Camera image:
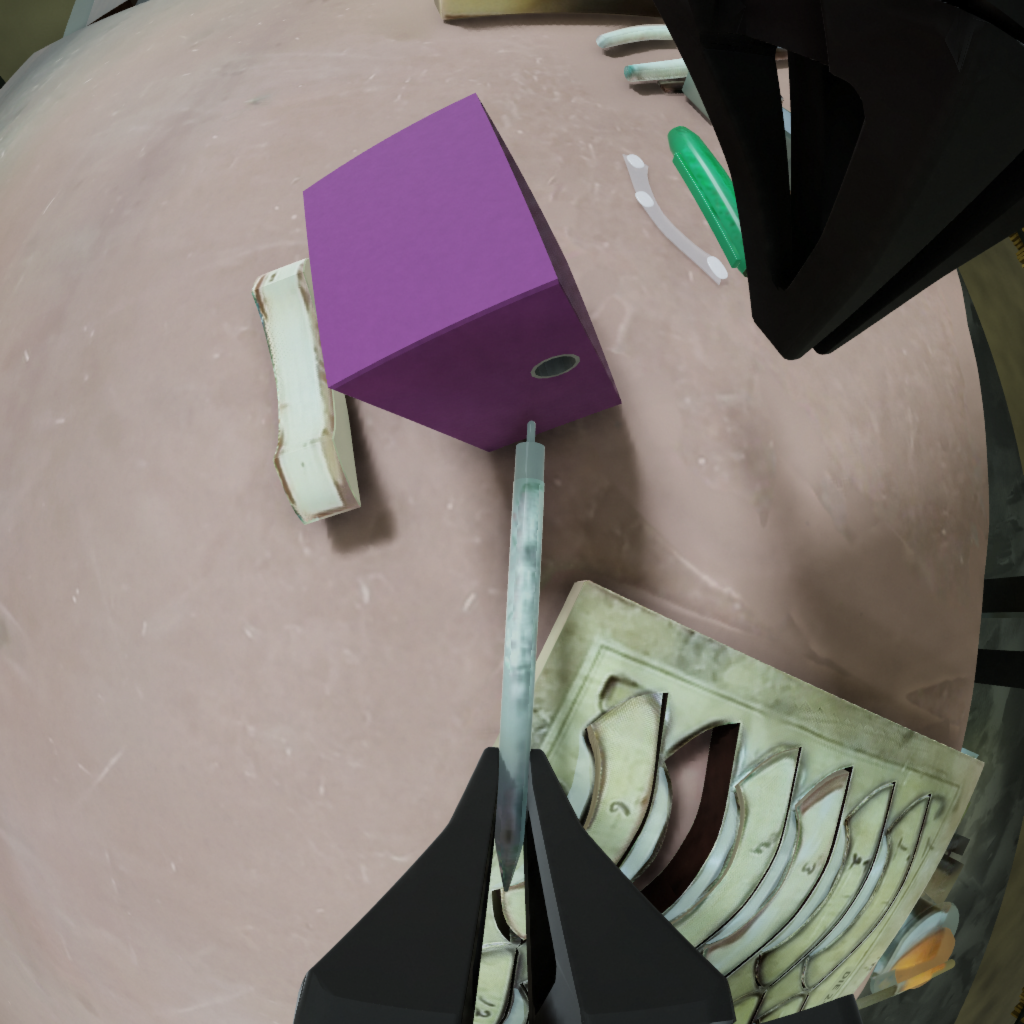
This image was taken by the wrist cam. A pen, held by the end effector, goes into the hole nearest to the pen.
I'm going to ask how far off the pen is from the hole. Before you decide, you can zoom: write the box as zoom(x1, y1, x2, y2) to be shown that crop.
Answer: zoom(420, 350, 700, 630)
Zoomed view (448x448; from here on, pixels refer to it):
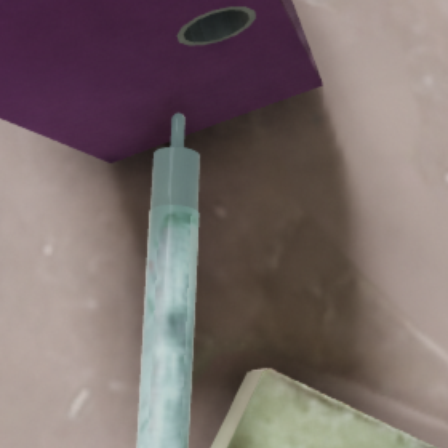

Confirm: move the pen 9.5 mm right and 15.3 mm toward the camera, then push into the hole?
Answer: Not yet. Swing the pen's rear end 18° right and 9° away from the camera, pivoting on its leading end. Then make that move, and push it straight in.

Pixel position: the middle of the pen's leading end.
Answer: [178, 113]

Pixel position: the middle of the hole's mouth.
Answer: [216, 26]

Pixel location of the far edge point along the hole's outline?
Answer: [219, 39]

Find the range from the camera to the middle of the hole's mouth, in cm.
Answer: 11.8 cm

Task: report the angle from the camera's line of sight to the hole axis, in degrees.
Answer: 68°

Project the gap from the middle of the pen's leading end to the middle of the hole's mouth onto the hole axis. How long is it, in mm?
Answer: 6.0 mm

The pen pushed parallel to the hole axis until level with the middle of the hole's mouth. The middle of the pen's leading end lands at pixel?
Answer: [168, 79]
